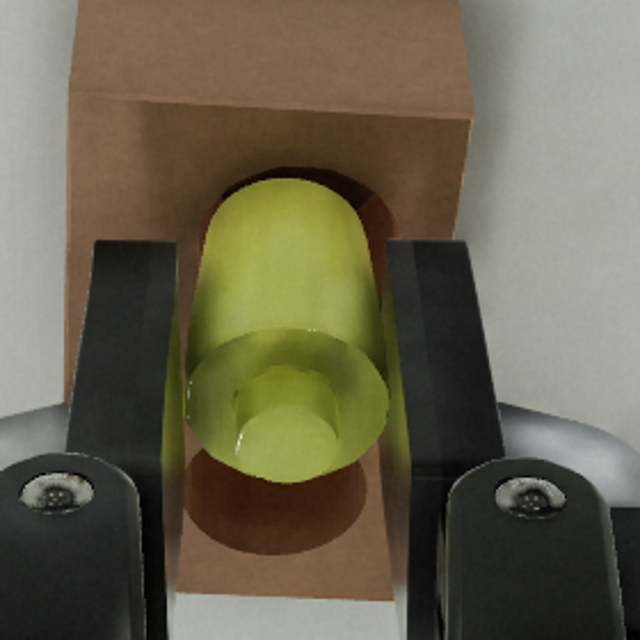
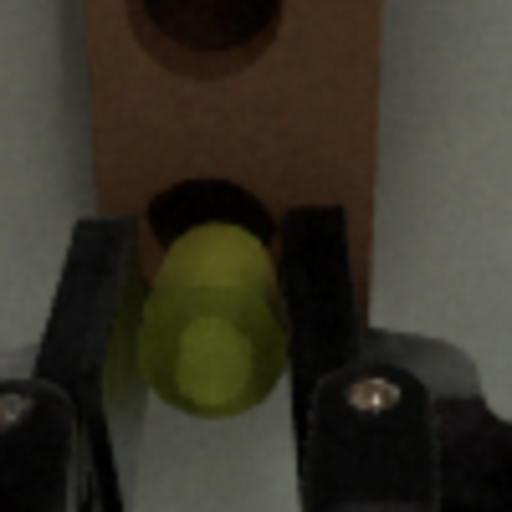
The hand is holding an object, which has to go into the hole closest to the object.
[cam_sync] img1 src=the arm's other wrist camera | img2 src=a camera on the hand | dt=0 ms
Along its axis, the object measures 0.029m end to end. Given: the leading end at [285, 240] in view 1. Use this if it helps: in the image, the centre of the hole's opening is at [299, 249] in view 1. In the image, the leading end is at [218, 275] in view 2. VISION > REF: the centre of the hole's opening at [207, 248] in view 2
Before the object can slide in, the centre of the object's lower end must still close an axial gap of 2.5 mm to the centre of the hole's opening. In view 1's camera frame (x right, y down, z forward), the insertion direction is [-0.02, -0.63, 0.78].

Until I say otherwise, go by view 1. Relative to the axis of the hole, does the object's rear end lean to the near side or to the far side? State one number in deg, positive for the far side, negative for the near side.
-1
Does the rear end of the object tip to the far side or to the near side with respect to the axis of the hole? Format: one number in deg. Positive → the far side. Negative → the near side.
-1
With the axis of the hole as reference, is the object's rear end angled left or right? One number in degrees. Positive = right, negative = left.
0
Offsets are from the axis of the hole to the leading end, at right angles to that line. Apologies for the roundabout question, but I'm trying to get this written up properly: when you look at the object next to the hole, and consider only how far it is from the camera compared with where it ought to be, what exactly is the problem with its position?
It's too close to the camera
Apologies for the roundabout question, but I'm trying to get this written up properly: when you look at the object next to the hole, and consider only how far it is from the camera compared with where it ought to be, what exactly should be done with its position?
Move it farther from the camera
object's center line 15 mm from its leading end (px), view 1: [286, 341]
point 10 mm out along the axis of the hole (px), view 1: [300, 315]
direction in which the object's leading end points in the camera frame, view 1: [-0.02, -0.62, 0.79]
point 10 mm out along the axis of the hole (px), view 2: [203, 275]
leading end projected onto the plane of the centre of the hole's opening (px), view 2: [219, 268]
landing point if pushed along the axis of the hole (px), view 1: [285, 224]
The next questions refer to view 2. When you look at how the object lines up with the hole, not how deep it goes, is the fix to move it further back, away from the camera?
No
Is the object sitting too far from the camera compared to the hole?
Yes
